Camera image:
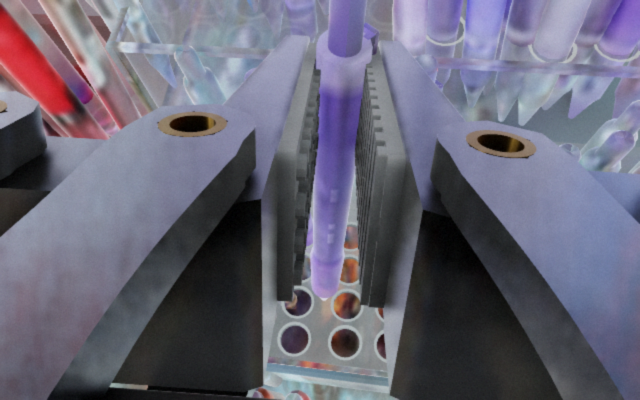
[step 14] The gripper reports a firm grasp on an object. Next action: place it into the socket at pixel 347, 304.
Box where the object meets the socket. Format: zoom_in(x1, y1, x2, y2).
zoom_in(260, 230, 380, 350)
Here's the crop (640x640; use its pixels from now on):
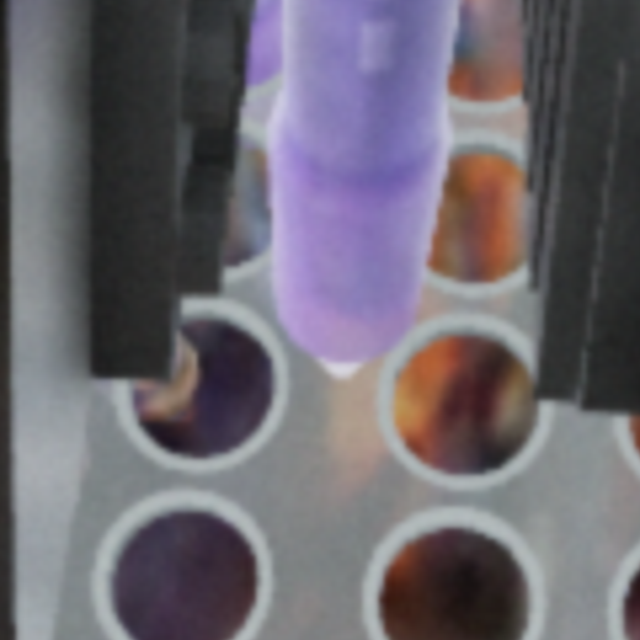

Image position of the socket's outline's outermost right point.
(540, 398)

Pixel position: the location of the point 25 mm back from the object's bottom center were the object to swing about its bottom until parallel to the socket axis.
(316, 286)

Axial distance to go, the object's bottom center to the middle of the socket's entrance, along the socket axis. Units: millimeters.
Can't tell exactly when looking along the axis: roughly 0 to 10 mm. A look from the side would help.

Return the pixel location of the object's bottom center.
(340, 369)

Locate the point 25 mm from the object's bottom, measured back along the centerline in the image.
(350, 246)

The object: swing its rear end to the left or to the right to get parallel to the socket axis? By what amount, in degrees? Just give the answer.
5 deg left

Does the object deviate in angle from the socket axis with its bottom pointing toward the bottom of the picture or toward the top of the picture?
down

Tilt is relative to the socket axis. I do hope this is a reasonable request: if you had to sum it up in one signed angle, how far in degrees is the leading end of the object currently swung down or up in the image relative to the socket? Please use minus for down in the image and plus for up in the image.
-6°

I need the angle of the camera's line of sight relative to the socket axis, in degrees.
12

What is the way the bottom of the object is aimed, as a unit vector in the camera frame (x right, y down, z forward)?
[-0.02, 0.51, 0.86]

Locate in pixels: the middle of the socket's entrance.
(464, 399)

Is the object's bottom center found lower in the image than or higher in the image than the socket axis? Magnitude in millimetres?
1.6 mm higher

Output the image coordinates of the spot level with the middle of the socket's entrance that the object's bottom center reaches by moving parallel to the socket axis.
(344, 381)
